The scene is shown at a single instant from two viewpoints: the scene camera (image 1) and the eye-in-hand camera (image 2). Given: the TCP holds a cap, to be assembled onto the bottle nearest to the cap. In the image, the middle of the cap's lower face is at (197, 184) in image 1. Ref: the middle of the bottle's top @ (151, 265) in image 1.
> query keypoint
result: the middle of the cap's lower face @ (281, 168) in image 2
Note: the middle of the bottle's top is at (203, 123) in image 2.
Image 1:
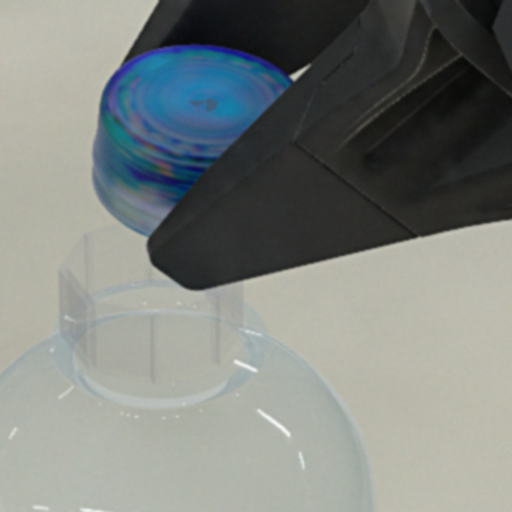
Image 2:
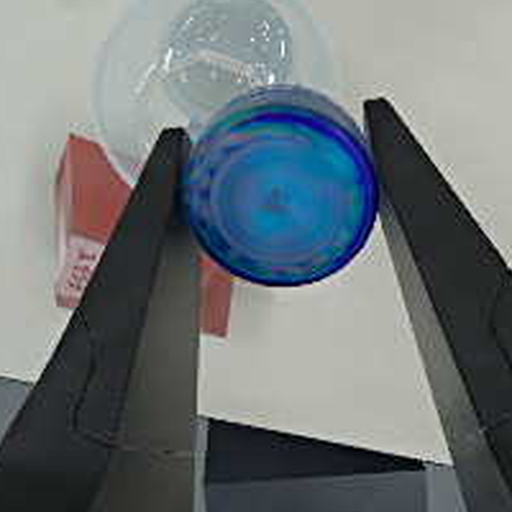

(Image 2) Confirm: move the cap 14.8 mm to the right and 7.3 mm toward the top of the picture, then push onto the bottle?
No. That move goes the wrong way. Tilt the cap's rear end 5° to the right and 5° toward the top of the picture, pivoting on its leading end. Move the cap 14.8 mm to the left and 7.3 mm toward the top of the picture. Then guide it straight on.
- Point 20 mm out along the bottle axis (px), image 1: (150, 151)
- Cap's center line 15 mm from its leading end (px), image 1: (205, 104)
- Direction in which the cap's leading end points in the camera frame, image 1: [-0.06, 0.77, 0.64]
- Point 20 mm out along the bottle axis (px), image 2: (193, 149)
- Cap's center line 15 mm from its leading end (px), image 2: (278, 202)
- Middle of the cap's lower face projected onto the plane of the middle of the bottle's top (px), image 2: (279, 160)
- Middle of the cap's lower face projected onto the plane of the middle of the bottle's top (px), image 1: (197, 211)
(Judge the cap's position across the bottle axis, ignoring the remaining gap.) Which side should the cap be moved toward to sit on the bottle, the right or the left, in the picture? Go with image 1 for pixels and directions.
left
